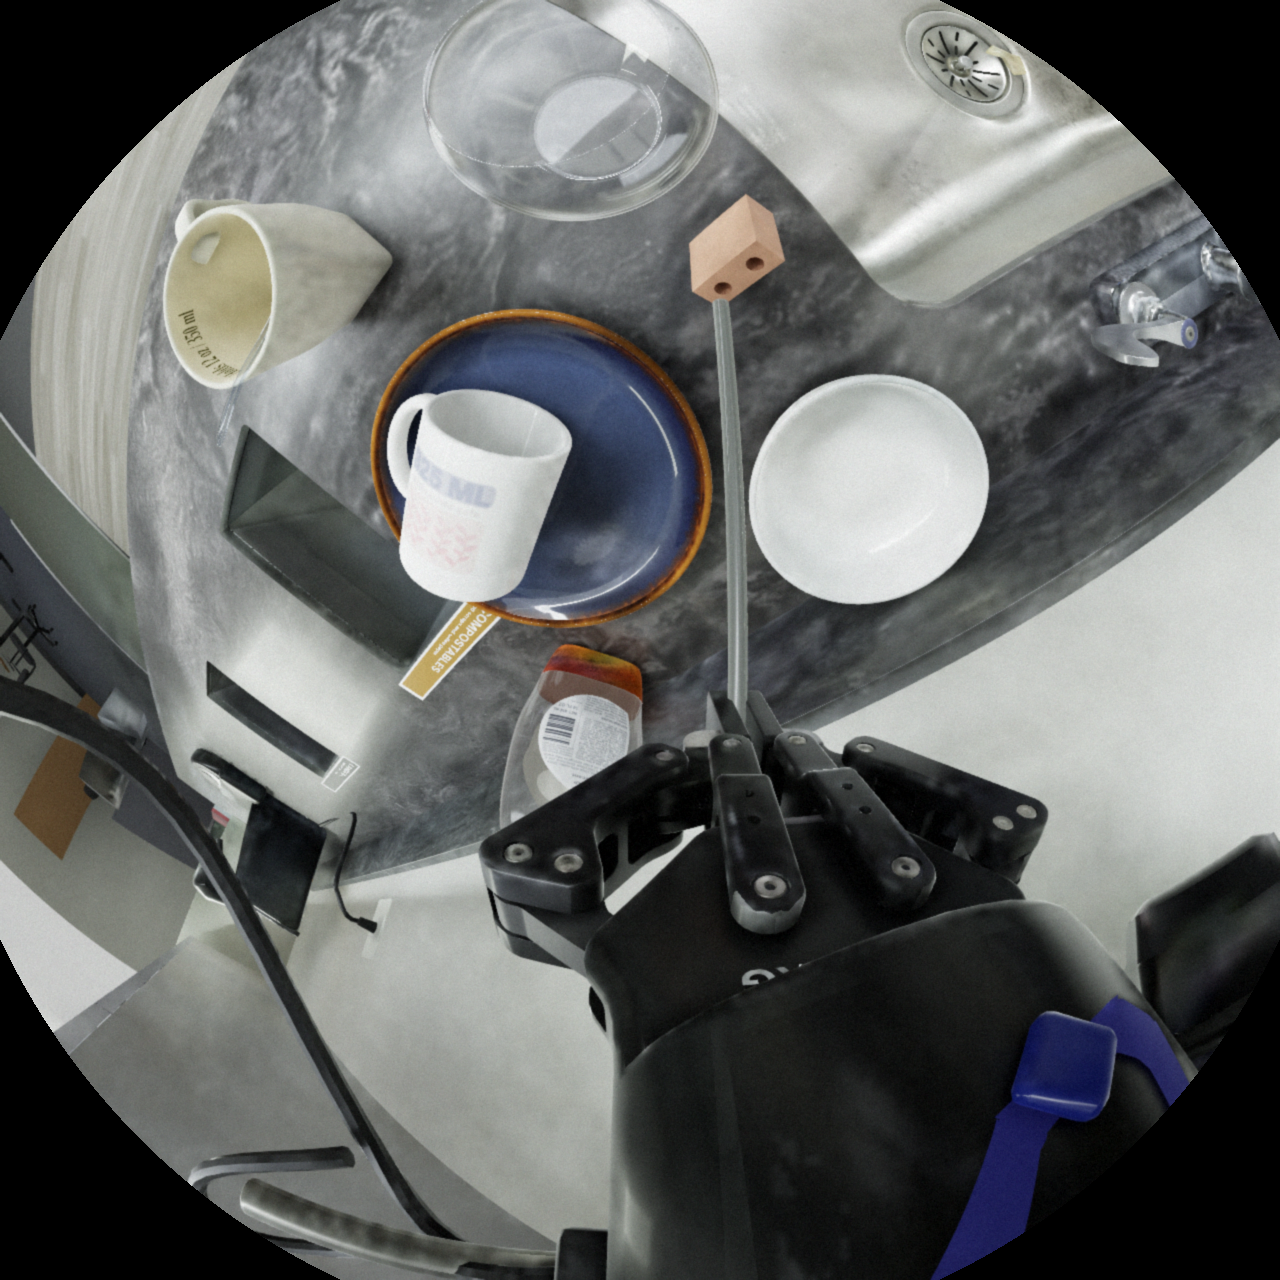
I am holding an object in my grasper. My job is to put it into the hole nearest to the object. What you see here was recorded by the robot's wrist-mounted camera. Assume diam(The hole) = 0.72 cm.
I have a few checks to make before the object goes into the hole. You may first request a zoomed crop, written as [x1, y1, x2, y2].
[670, 260, 770, 360]
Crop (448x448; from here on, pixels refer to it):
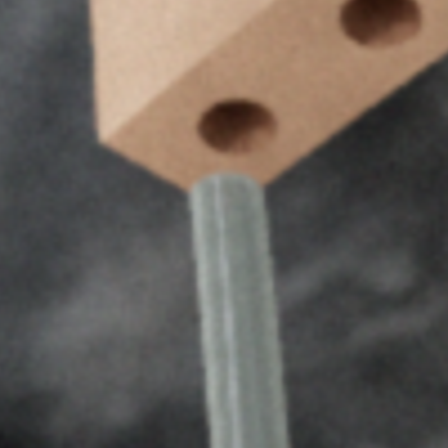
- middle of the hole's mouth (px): (237, 127)
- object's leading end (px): (226, 194)
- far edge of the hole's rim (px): (240, 154)
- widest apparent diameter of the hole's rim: 80 px
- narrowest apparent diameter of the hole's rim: 55 px
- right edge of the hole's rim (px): (277, 125)
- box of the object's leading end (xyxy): [190, 172, 262, 216]
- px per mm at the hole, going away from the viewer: 7.7
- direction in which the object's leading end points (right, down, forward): [0.00, -1.00, 0.02]
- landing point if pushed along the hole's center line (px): (224, 172)
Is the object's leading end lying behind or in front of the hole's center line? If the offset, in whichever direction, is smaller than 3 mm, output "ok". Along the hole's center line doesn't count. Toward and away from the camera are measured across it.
behind
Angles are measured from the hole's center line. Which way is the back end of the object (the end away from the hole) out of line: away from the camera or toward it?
Away from the camera
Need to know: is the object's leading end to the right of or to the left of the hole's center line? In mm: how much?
left, 1.6 mm
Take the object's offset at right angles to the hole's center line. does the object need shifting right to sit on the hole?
yes
